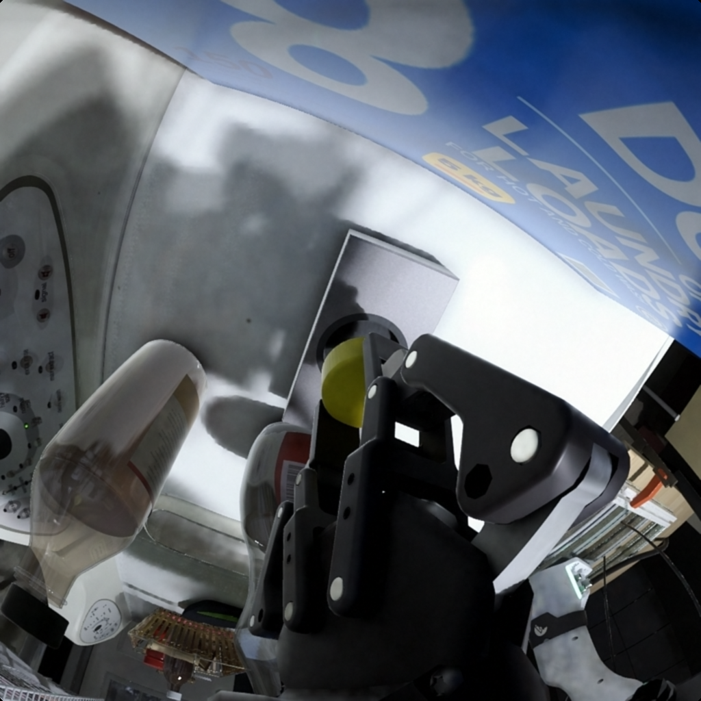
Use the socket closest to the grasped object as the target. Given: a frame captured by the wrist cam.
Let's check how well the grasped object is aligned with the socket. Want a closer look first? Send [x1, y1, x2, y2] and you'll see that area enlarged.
[280, 240, 490, 450]
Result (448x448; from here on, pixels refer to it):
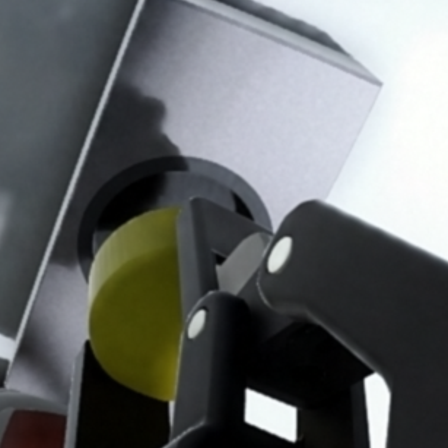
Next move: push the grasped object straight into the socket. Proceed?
No. Tilt the grasped object's tail end 2° toward the camera, pivoting on its leading end. Move the grasped object 7 mm away from the camera. Then push it straight in.
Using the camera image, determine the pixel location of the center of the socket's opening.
[176, 248]
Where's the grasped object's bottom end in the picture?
[178, 286]
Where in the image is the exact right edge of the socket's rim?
[258, 241]
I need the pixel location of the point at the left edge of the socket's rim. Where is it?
[93, 256]
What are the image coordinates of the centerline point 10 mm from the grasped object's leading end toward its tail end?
[181, 312]
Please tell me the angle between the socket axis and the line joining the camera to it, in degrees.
28
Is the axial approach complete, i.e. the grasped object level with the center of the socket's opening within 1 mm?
No
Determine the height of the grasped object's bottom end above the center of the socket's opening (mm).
30
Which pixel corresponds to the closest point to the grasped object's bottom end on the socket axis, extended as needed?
[181, 310]
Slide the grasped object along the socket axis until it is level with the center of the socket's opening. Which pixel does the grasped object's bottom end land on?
[173, 226]
